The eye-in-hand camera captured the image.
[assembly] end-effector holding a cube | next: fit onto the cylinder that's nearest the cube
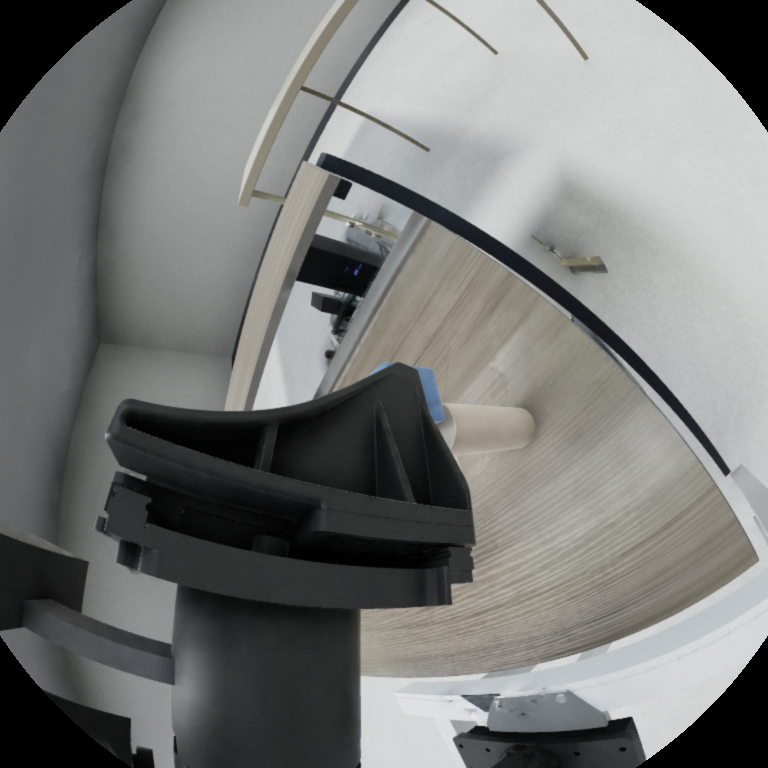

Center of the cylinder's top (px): [434, 430]
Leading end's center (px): [419, 404]
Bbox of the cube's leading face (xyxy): [398, 367, 445, 437]
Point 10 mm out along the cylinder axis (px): [420, 430]
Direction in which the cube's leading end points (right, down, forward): [0.82, 0.08, 0.57]
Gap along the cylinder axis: 11.4 mm
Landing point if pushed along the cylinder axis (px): [435, 405]
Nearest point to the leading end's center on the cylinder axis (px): [418, 430]
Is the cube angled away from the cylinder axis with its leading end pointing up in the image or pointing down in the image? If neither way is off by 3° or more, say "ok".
ok
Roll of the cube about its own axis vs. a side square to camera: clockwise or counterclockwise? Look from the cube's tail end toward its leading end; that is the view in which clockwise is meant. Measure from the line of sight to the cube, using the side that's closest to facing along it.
Counterclockwise
